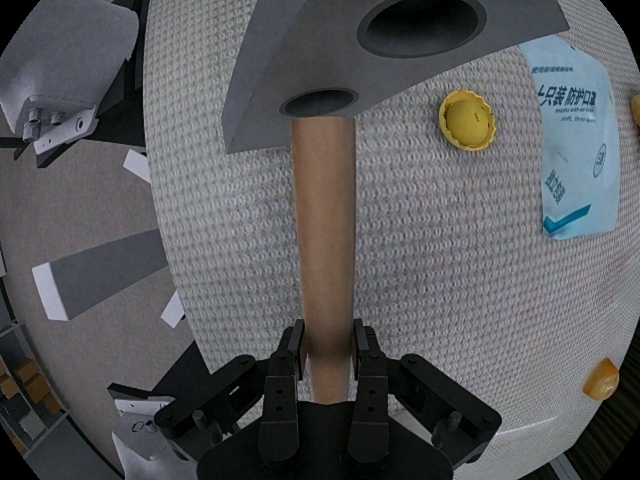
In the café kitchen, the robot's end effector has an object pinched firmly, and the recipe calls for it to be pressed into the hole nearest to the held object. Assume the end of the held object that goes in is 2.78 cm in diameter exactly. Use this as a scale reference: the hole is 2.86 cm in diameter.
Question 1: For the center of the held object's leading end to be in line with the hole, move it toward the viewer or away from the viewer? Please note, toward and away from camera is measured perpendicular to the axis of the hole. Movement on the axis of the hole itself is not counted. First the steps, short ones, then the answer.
Leading end at (322, 118), hole at (319, 103)
Gap along the axis ≈ 5.4 mm
Pushed straight in, it lands at (320, 107)
Its miss has a component of 3.5 px away from the viewer
Scale that way ≈ 0.74 px/mm
Offset = 3.5 / 0.74 = 4.7 mm
Answer: Toward
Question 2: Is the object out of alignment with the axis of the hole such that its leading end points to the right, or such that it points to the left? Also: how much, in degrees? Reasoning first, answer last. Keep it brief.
Leading end at (322, 118)
50 mm back along its center line: (326, 228)
If it were straight, that would be at (343, 232)
The difference has a component of 16.9 px to the left
At about 2.22 px/mm, that's 16.9 / 2.22 = 7.6 mm
Its tail end leans asin(7.6 / 50) = 9° that way, so its leading end points to the right
Answer: Right, 9 degrees
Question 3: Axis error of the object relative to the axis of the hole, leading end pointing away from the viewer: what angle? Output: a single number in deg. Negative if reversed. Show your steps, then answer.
If it were straight, the object would be seen about 74° from end-on
It's seen about 86° from end-on
Its tail end leans 86 - 74 = 12° away from the viewer, so its leading end points toward the viewer
Answer: -12
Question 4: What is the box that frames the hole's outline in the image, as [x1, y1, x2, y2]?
[284, 89, 353, 115]
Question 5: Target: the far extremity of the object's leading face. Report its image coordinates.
(324, 120)
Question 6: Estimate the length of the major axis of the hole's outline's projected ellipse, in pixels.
70 px
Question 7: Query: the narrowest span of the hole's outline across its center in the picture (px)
22 px
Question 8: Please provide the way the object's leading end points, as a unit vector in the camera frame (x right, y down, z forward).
[-0.04, -0.92, -0.40]
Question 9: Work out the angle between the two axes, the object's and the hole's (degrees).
15 degrees
